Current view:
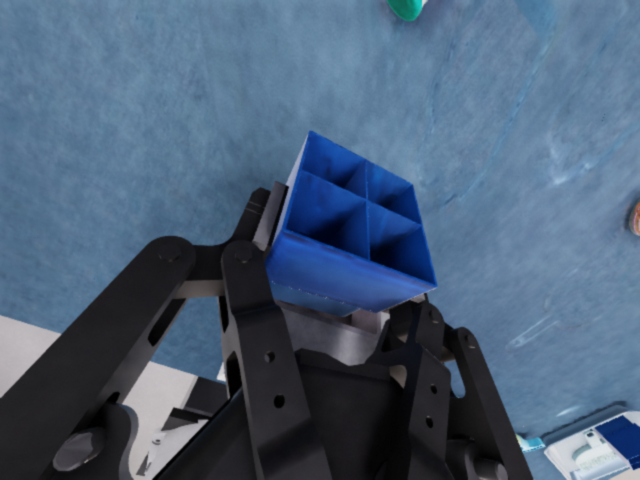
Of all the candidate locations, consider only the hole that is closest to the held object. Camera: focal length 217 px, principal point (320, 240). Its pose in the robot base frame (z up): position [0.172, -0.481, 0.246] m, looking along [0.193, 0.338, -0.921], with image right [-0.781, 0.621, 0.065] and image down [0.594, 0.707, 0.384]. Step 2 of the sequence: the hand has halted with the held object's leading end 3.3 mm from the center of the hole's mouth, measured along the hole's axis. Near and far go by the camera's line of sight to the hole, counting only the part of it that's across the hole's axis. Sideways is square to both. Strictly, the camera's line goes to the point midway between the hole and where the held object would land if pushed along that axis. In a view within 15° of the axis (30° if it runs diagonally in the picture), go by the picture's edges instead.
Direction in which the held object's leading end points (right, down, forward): [-0.43, 0.52, 0.74]
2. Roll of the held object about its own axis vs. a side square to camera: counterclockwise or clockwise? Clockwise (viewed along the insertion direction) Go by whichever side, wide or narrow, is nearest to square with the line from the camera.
Counterclockwise
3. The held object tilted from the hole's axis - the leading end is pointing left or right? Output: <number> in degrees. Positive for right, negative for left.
-1
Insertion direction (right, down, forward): [-0.41, 0.52, 0.74]
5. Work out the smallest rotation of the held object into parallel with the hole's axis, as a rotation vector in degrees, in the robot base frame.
[0, 0, 1]
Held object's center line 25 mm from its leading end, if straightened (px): (329, 240)
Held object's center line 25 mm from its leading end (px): (330, 241)
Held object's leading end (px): (312, 261)
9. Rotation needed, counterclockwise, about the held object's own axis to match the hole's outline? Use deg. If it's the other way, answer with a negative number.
-4
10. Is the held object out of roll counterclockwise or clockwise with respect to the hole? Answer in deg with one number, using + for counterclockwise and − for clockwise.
4
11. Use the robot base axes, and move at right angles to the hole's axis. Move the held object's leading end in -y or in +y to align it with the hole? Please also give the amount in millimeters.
18 mm +y
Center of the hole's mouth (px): (337, 271)
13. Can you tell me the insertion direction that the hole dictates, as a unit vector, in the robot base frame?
[0.78, 0.37, -0.51]
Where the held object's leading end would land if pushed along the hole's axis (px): (310, 263)
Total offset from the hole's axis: 20 mm
